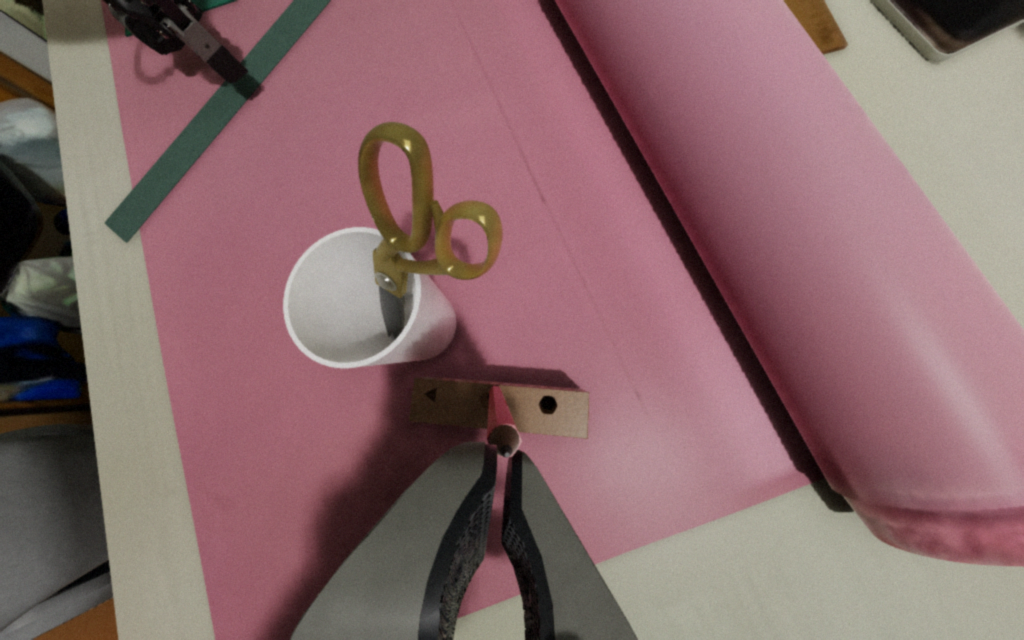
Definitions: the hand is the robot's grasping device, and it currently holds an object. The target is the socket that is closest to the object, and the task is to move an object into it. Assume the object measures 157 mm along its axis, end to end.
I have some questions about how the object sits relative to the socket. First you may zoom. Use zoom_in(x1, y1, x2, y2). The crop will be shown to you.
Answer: zoom_in(460, 340, 560, 440)
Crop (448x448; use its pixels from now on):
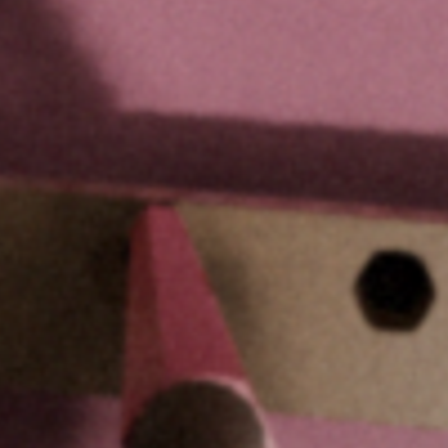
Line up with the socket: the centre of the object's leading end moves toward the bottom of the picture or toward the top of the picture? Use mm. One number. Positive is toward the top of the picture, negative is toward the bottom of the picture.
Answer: -5.7
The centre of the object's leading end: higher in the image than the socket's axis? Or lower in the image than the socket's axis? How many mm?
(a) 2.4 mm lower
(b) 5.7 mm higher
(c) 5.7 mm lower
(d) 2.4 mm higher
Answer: b
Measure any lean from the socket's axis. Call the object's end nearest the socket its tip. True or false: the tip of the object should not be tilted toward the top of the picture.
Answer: True
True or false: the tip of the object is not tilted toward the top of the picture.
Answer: False
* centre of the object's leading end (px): (159, 231)
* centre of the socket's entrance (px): (128, 267)
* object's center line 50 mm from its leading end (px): (165, 265)
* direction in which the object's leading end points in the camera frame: [-0.07, 0.14, 0.99]
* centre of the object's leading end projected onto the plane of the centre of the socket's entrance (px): (162, 230)
